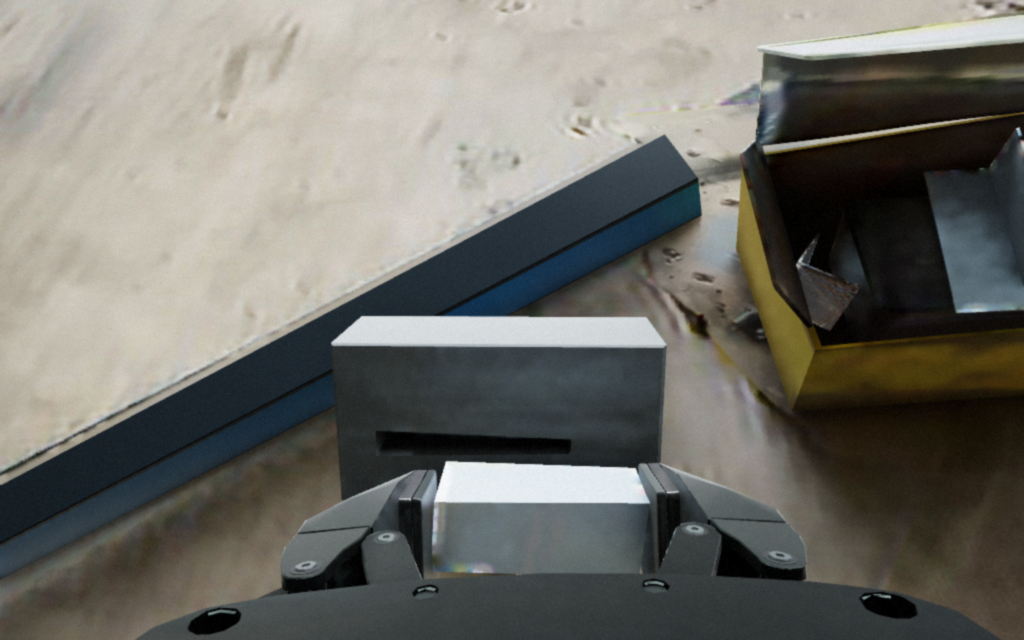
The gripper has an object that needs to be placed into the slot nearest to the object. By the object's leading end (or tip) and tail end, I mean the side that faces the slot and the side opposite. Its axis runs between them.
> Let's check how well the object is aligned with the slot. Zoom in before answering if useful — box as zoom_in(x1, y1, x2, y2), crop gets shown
zoom_in(280, 10, 910, 640)
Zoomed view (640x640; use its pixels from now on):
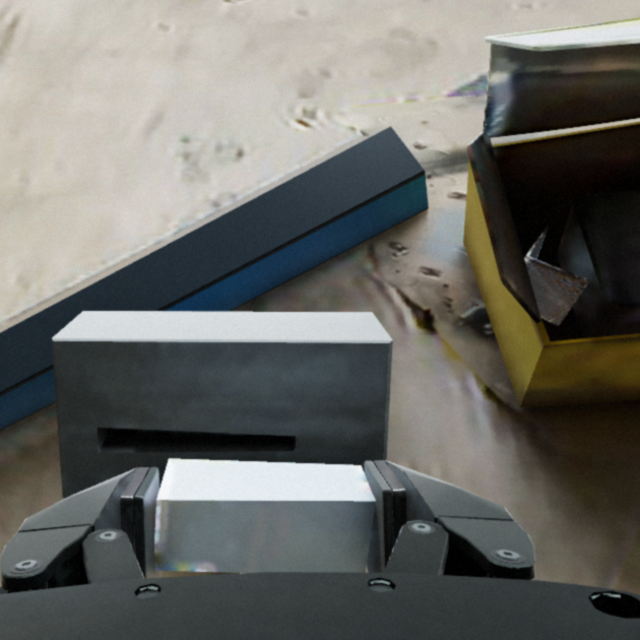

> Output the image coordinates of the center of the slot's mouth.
(195, 439)

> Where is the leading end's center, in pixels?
(264, 463)

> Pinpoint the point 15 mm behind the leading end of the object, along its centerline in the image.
(263, 492)

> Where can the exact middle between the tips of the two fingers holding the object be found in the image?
(262, 512)

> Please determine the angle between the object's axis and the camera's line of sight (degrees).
26°

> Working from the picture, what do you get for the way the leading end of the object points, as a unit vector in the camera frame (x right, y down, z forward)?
[0.05, -0.23, 0.97]

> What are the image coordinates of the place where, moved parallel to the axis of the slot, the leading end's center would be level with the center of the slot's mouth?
(263, 438)

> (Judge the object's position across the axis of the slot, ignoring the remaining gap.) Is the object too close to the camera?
Yes.

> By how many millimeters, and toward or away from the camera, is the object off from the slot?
2.2 mm toward the camera.

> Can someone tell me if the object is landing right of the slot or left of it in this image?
It's landing right of it.

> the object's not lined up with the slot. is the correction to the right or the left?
to the left
